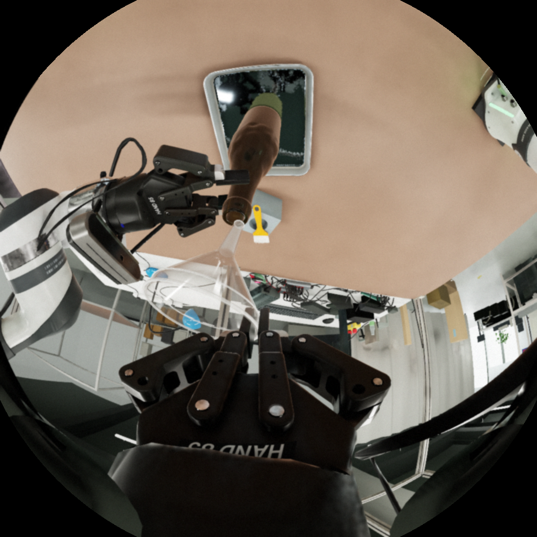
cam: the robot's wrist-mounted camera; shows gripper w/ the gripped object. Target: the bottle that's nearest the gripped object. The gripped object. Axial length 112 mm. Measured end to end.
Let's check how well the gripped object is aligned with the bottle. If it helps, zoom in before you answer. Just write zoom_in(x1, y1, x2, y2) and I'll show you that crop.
zoom_in(190, 190, 290, 290)
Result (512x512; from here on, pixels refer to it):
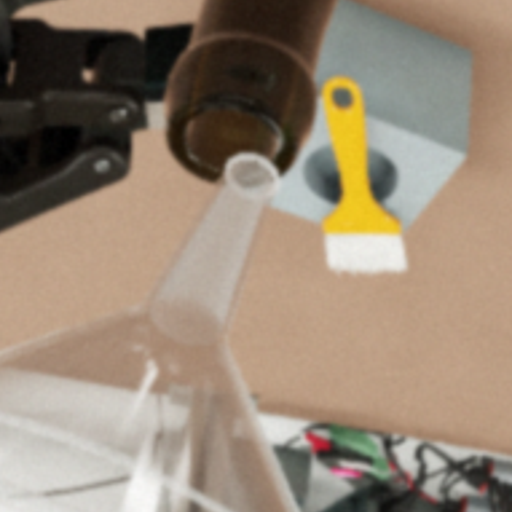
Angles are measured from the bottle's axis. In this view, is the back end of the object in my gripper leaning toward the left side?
Yes
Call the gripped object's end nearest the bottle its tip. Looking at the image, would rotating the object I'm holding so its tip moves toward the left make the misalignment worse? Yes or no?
No
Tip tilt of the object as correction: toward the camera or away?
As correction, the tip should be tilted 5.7° toward the camera.
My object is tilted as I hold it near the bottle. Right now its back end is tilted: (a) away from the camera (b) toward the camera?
b
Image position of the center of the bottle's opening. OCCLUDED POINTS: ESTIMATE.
[230, 144]
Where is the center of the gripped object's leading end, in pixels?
[253, 174]
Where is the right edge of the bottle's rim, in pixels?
[277, 155]
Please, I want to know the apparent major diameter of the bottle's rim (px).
95 px
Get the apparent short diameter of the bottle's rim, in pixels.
64 px
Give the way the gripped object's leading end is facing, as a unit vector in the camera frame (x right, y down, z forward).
[0.21, -0.77, 0.60]
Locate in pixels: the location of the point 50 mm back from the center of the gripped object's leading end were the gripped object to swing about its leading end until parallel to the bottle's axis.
[211, 377]
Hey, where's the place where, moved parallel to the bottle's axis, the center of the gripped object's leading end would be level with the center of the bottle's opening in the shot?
[256, 160]
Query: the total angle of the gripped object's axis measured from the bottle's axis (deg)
11.1°
